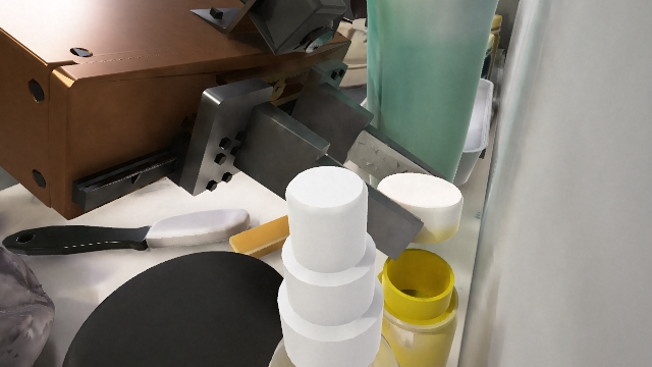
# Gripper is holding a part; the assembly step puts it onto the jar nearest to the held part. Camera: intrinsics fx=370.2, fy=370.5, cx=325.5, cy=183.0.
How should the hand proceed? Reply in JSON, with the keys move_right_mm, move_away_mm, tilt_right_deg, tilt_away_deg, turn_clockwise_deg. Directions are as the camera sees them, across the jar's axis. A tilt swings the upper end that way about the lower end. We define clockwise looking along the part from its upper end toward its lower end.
{"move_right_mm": 3.9, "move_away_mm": -13.0, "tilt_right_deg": -1, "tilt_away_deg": -10, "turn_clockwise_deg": 0}
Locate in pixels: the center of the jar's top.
[418, 272]
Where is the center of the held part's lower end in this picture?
[414, 221]
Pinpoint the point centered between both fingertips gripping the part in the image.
[421, 213]
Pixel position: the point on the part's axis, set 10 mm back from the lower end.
[418, 198]
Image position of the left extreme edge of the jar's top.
[383, 265]
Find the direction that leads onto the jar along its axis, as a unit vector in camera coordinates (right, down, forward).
[0.03, 0.83, 0.56]
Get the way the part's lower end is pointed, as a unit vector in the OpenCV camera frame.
[-0.04, 0.91, 0.42]
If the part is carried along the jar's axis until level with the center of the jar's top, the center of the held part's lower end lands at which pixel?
[411, 247]
